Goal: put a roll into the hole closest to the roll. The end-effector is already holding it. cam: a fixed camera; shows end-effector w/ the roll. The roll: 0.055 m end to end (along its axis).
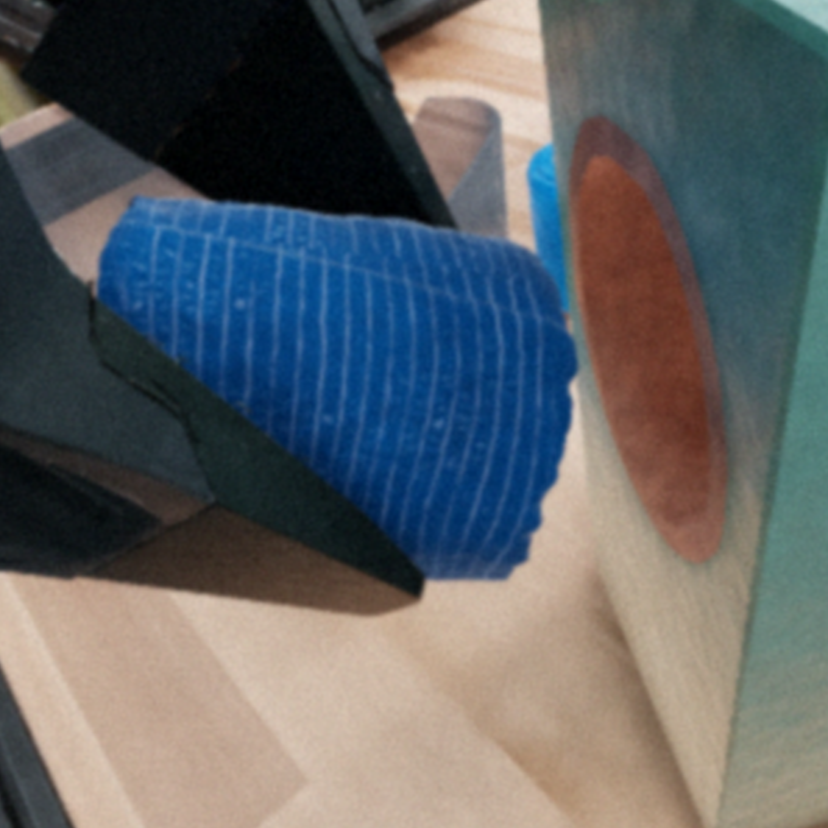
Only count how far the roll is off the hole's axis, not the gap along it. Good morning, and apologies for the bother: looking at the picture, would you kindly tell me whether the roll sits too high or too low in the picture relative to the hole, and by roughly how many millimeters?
Too low, by 5.1 mm
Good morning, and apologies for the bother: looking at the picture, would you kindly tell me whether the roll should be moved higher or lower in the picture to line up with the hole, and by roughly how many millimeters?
Higher, by 5.1 mm
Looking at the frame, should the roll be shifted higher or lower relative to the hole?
Higher
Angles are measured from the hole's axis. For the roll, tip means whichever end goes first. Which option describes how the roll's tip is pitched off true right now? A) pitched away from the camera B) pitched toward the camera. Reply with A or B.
A
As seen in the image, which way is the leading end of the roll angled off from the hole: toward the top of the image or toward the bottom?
bottom
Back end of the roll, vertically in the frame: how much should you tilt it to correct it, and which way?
21°, down
